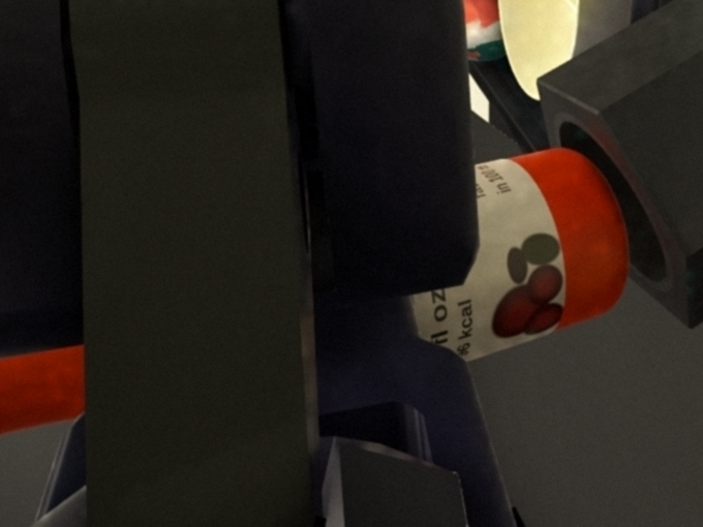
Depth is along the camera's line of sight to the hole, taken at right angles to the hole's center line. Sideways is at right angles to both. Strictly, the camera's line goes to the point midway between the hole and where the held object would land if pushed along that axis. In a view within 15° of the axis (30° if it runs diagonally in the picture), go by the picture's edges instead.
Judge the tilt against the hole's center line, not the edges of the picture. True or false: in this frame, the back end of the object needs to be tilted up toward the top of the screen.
False
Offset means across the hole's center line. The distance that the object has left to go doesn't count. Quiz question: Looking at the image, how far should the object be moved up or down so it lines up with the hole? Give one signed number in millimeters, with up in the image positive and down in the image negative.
+2 mm
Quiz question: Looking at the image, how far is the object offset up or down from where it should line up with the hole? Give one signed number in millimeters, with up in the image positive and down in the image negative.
-2 mm
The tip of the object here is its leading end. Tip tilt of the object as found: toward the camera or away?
As found, the tip is tilted 18° away from the camera.
